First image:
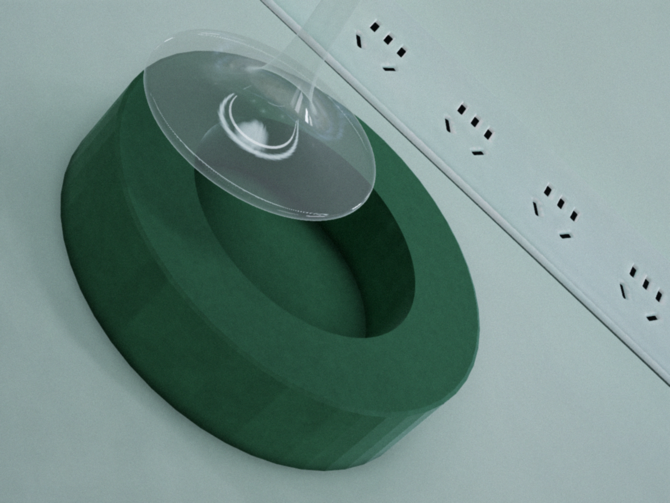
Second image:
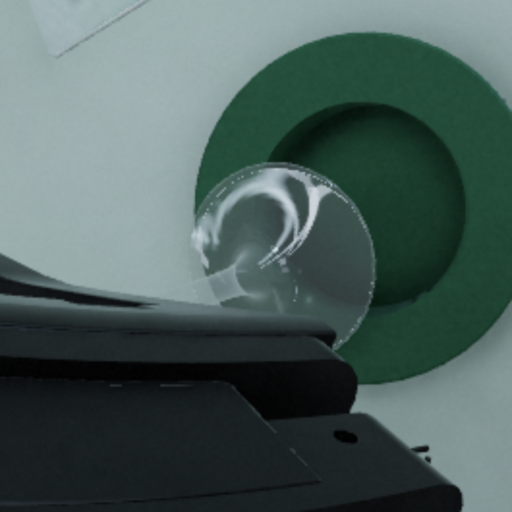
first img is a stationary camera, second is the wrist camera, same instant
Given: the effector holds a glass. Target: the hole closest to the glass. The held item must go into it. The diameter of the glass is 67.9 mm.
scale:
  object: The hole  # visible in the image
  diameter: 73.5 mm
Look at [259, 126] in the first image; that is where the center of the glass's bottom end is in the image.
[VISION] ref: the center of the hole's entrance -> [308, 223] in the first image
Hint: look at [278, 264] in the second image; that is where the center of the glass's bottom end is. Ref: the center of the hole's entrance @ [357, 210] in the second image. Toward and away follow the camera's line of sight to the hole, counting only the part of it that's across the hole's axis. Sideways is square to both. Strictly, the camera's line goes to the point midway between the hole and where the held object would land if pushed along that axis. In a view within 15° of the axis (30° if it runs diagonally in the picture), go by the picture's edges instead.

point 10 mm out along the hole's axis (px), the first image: [330, 201]
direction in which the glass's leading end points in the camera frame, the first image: [-0.49, 0.66, 0.57]
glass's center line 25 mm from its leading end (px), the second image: [241, 278]
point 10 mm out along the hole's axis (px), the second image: [349, 213]
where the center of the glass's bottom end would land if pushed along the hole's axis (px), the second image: [293, 259]
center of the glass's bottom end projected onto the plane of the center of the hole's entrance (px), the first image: [226, 162]
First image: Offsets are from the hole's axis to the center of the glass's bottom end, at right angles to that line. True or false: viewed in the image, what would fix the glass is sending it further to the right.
True
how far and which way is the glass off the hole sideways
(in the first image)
27.2 mm left
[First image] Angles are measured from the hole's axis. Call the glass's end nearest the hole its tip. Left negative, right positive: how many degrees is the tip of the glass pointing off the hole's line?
8.0°
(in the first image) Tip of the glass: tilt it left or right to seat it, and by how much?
Left by 8.0°
